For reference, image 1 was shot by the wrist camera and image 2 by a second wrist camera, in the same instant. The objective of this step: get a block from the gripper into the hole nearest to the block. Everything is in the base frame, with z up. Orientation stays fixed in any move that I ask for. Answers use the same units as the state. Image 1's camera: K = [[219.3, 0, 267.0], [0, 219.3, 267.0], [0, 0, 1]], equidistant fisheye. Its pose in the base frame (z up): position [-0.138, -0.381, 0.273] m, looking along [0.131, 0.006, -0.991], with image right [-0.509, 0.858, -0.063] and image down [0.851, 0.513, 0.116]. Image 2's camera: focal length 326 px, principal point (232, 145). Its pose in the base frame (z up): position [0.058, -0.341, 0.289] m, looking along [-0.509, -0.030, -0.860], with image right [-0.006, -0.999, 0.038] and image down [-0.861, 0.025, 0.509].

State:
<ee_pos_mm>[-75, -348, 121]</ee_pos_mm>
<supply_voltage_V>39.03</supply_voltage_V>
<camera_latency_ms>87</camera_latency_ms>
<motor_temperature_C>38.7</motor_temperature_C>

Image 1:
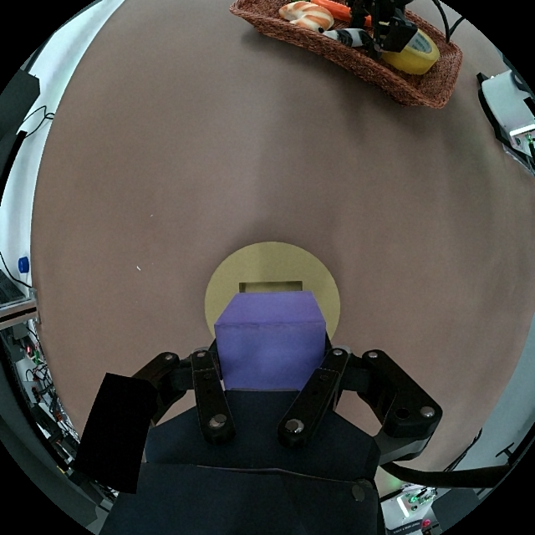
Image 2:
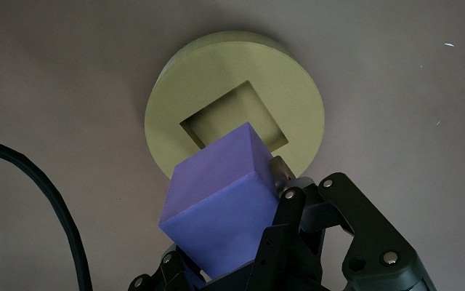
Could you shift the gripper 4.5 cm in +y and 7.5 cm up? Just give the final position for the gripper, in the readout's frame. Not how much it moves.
[-75, -303, 196]
